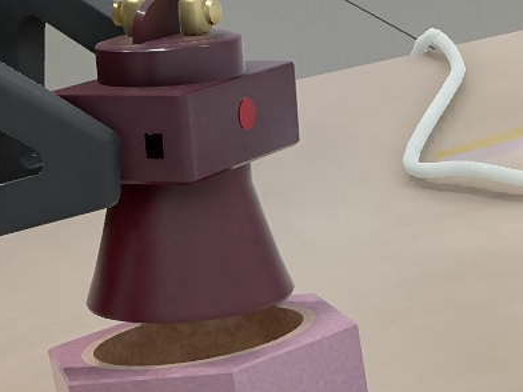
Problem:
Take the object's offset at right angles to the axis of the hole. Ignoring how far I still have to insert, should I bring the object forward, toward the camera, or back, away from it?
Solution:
I should bring it forward.
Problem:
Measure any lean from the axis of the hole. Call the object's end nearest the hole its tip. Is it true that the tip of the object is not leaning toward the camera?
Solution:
Yes
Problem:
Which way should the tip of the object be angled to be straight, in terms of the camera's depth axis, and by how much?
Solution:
Toward the camera, 2°
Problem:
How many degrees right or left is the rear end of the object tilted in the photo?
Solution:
5° right.
